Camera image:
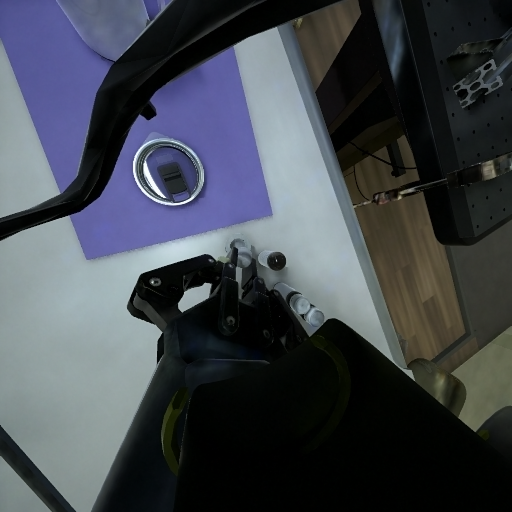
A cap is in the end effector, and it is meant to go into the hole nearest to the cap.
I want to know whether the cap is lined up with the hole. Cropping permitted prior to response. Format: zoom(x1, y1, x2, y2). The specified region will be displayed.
zoom(190, 210, 290, 310)
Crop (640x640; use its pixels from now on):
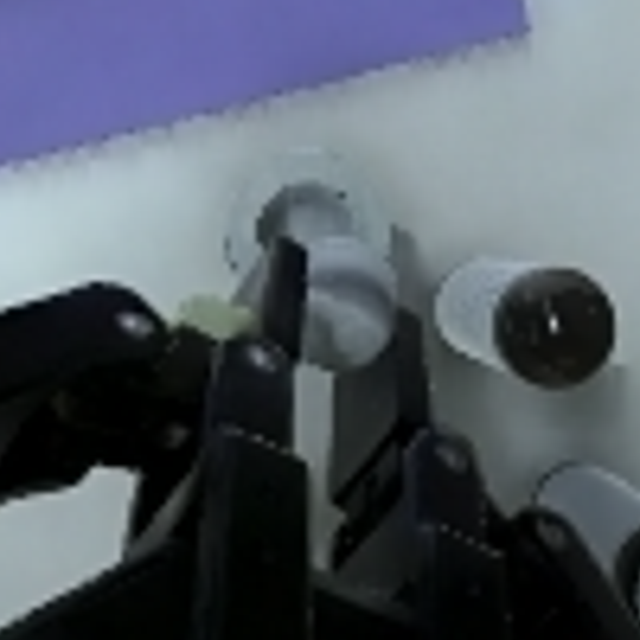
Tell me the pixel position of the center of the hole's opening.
(309,233)
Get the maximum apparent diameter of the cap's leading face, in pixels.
114 px
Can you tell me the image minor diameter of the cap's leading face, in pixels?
96 px
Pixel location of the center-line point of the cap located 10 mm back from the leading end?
(338,315)
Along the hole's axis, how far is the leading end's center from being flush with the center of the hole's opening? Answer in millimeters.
Hard to tell from nearly end-on: probably 10 to 32 mm. A look from the side would settle it.
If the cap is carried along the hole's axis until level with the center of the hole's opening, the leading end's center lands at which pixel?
(323,279)
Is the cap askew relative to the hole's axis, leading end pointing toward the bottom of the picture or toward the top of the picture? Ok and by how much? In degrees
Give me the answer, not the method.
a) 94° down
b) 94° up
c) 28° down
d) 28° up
d
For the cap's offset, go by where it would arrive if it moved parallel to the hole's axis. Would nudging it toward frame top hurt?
No
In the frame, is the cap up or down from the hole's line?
It's down from the line in the frame.
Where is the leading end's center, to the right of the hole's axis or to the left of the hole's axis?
Right
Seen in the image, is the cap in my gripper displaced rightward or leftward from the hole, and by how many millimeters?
Rightward, 2.8 mm
